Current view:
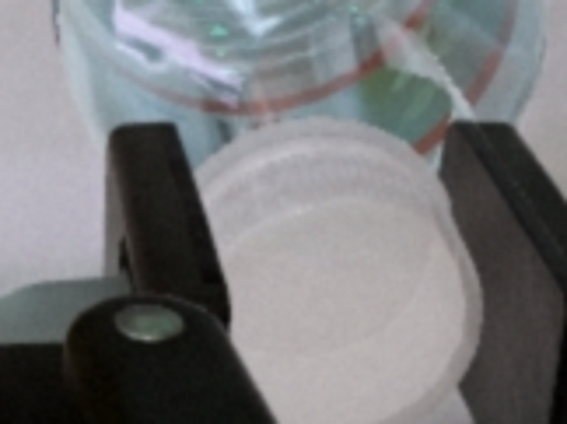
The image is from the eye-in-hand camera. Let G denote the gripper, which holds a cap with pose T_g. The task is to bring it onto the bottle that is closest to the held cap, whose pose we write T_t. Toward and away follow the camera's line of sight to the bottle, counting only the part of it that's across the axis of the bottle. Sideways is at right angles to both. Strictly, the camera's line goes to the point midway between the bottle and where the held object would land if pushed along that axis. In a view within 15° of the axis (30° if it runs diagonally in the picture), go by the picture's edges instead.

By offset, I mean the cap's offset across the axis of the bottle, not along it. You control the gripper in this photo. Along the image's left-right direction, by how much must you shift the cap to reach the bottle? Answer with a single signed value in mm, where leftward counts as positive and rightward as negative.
-9 mm

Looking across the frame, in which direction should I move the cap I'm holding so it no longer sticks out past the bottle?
To the right.

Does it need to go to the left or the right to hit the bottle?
right
